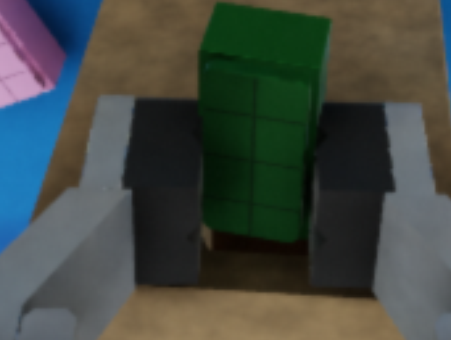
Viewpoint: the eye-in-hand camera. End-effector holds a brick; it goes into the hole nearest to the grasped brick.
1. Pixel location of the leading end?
(257, 209)
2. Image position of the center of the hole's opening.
(269, 209)
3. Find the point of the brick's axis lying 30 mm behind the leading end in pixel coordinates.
(264, 49)
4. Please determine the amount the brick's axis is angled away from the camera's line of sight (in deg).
40°
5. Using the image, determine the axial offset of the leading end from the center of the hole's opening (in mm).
3 mm
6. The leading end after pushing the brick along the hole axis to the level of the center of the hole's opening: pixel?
(257, 224)
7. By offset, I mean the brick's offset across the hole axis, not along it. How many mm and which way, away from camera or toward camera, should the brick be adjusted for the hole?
3 mm away from the camera.
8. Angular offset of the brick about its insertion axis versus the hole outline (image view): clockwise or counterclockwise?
clockwise
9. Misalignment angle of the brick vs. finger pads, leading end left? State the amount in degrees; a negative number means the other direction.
0
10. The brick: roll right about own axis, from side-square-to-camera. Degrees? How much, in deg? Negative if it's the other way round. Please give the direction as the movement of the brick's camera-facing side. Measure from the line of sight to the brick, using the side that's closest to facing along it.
-10
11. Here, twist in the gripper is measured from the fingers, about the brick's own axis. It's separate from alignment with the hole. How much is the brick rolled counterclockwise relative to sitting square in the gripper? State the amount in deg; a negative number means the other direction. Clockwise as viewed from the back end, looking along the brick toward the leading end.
-11
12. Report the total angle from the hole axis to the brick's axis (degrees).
1°
